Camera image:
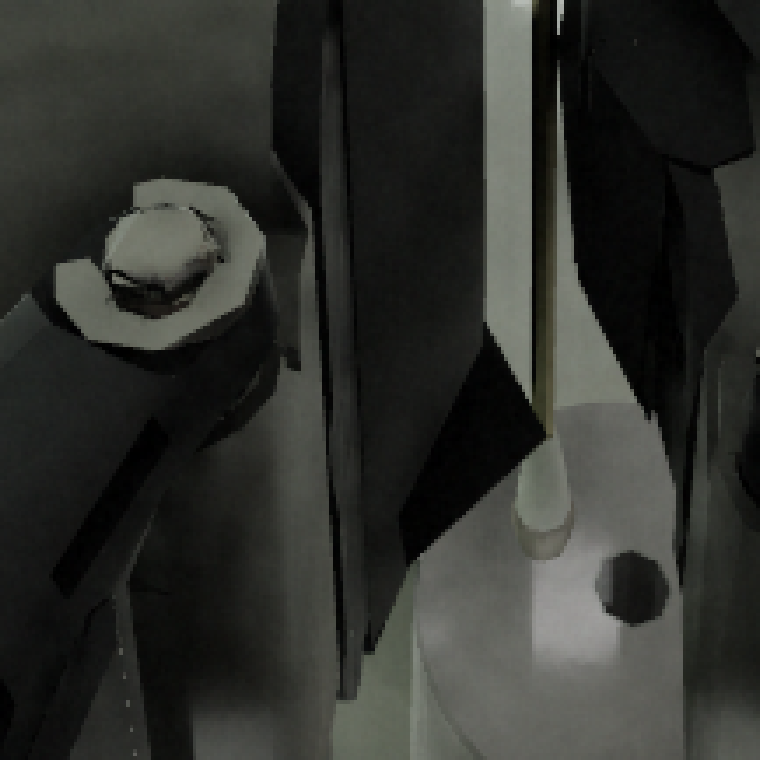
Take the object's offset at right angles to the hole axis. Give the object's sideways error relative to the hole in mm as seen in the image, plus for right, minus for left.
-8.2 mm
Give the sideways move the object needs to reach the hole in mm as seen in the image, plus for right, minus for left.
+8.2 mm
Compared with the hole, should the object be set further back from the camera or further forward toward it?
Further back
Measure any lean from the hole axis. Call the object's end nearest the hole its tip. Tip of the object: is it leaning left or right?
Right.
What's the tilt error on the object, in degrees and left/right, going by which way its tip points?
3° right
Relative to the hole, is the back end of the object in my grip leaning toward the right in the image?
No
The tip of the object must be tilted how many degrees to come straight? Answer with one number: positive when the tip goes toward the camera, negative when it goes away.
-5°
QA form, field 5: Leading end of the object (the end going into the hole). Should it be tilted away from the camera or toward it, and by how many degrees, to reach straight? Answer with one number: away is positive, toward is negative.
5°
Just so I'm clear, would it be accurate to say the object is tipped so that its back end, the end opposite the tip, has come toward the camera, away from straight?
No
